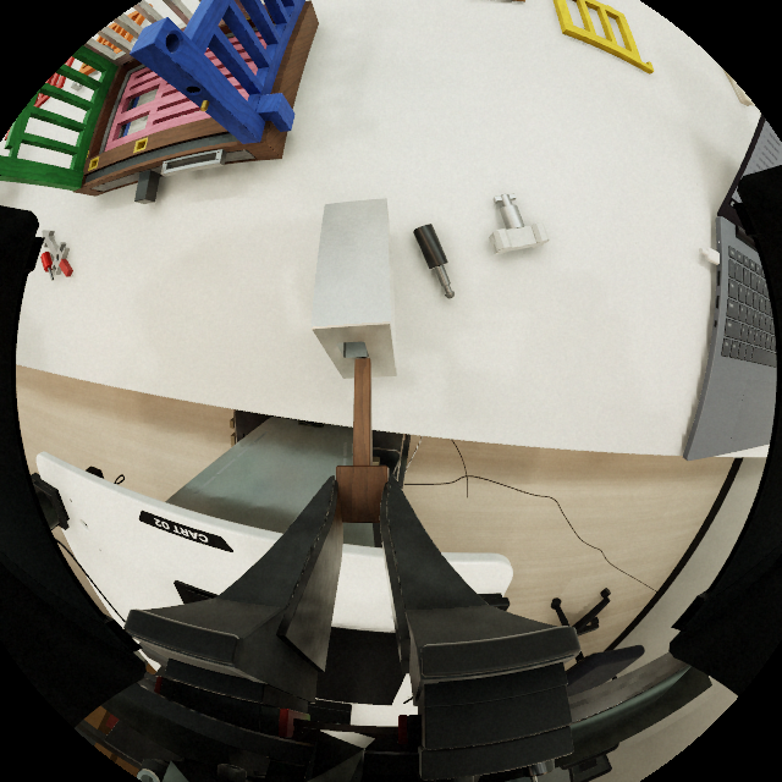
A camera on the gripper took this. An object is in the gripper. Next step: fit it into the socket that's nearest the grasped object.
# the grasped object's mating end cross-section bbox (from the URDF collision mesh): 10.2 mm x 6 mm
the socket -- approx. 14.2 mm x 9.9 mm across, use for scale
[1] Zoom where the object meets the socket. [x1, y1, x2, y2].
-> [280, 310, 430, 460]
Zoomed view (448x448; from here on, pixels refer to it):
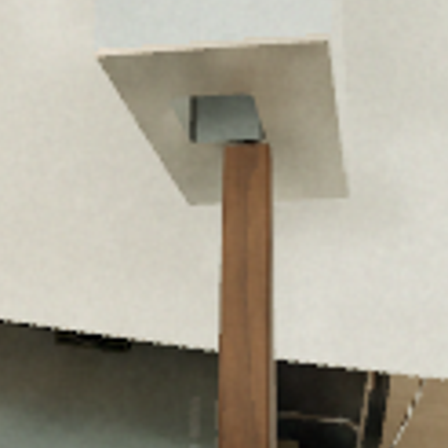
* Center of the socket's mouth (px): (219, 119)
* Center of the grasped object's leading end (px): (248, 150)
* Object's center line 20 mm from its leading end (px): (247, 303)
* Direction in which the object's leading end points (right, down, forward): [-0.02, -0.96, 0.27]
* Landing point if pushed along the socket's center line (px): (248, 143)
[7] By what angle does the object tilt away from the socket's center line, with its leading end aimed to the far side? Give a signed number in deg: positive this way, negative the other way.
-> 0.0
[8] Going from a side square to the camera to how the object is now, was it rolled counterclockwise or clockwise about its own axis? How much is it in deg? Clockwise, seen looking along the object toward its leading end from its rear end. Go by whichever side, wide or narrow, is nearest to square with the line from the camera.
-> Counterclockwise, 6.4°
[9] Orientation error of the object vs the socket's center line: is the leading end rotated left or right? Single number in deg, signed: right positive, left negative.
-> 0.6
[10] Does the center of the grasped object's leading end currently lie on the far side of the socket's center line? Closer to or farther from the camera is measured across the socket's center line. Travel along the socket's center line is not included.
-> Yes
